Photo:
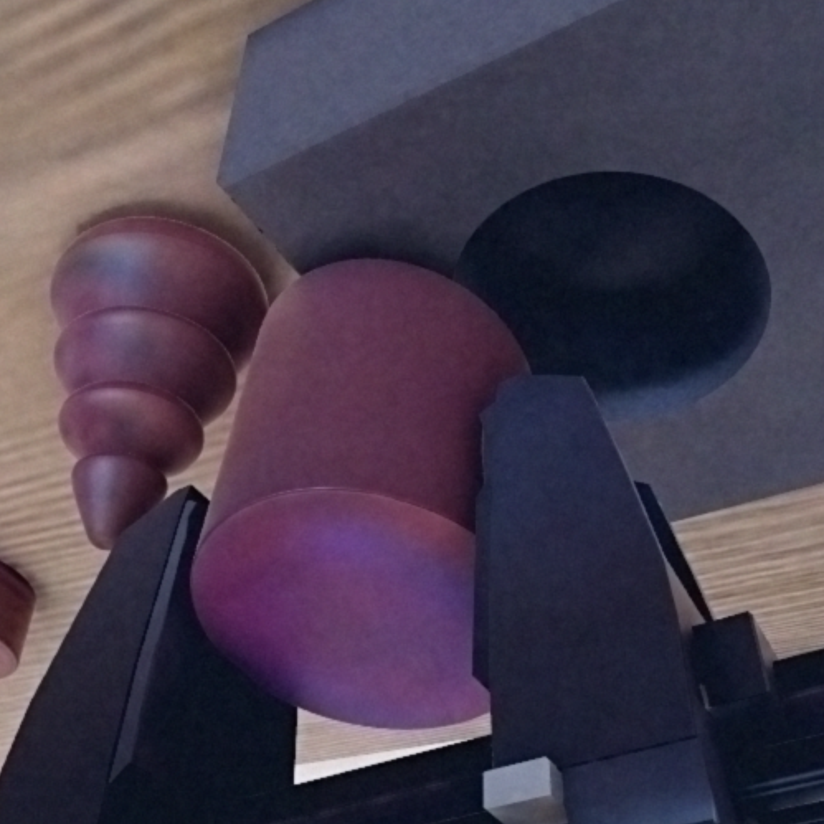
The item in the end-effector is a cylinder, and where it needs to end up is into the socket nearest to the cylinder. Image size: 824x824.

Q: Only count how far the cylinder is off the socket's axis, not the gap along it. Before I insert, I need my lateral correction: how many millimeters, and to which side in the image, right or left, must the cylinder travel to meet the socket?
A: 28.2 mm, right
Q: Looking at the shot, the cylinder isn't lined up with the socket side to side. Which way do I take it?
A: Right
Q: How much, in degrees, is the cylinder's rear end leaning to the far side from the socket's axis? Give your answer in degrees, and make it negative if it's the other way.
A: -10
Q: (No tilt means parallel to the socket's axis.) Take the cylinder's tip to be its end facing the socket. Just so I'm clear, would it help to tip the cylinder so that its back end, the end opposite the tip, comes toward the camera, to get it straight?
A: No
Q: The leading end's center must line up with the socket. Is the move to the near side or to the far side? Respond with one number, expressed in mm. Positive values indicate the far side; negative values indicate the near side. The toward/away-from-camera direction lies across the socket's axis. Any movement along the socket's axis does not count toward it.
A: -7.2
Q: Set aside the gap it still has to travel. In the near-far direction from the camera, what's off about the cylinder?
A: It's too far from the camera.
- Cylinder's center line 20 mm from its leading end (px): (388, 493)
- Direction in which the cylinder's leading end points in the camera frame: [0.03, -0.68, 0.74]
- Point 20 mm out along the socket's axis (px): (625, 435)
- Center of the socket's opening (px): (610, 312)
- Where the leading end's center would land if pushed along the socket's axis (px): (398, 358)
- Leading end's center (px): (397, 386)
